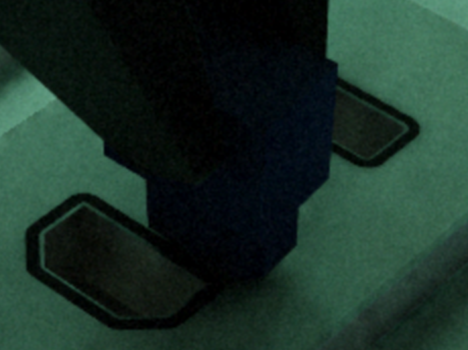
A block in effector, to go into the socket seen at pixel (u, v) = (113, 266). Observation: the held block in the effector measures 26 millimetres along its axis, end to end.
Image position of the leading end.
(215,231)

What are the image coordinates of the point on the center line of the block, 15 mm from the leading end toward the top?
(215,133)

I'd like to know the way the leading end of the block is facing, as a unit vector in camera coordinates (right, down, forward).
[0.03, 0.55, 0.83]

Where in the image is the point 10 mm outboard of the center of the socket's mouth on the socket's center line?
(112,198)

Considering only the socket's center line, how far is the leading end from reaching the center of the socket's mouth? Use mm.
3 mm

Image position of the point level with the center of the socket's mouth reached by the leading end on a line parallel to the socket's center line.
(214,248)

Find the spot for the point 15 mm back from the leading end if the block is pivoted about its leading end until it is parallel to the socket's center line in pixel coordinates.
(220,125)

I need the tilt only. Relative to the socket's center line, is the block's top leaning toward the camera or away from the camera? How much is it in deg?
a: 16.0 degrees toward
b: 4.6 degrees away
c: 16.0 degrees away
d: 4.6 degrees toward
d

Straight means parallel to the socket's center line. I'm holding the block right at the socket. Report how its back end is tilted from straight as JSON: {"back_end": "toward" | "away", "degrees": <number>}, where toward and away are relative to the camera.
{"back_end": "toward", "degrees": 4.6}

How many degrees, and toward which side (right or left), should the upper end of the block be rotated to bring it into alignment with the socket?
1.9° to the right

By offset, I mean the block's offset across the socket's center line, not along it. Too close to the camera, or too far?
Too far.

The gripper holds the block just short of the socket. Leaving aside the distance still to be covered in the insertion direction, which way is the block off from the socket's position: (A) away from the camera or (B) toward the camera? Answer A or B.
A
